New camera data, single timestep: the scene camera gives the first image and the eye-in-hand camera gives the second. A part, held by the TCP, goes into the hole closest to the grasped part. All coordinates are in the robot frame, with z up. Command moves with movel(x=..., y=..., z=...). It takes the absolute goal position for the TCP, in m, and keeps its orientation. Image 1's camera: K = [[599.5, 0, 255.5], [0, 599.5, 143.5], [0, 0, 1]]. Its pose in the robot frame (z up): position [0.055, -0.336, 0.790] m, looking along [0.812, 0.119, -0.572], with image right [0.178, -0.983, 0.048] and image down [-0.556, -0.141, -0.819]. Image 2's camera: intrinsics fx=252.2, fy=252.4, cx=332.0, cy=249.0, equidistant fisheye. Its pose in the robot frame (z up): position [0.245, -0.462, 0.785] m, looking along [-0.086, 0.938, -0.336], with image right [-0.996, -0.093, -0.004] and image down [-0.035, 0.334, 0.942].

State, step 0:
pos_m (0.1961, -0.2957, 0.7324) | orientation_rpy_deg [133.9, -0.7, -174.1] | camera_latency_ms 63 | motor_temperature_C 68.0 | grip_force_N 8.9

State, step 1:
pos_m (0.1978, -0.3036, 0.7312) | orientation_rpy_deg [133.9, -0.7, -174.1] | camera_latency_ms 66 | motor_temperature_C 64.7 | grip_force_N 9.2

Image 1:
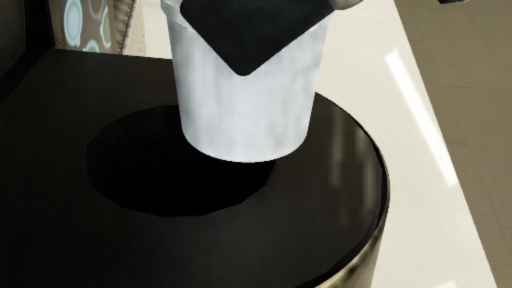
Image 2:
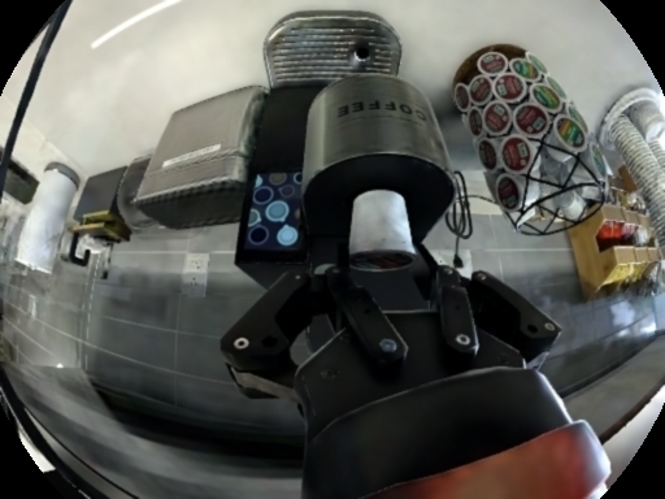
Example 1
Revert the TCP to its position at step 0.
movel(x=0.1961, y=-0.2957, z=0.7324)
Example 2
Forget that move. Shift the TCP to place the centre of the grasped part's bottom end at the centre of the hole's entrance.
movel(x=0.1929, y=-0.2859, z=0.7234)
